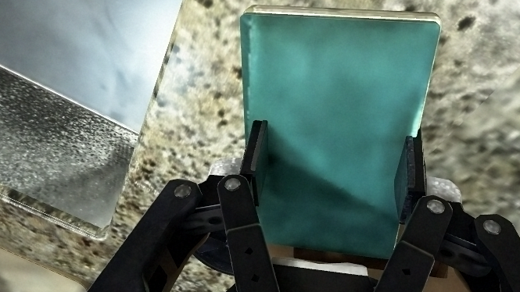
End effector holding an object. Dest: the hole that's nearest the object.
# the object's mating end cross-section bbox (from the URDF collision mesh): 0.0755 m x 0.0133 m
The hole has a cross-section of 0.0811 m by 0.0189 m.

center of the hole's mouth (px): (367, 252)
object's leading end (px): (320, 242)
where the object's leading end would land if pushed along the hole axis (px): (320, 245)
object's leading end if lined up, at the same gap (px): (367, 249)
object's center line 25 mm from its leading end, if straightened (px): (322, 209)

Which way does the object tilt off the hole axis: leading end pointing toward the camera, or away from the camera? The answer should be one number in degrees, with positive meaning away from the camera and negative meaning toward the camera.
-7
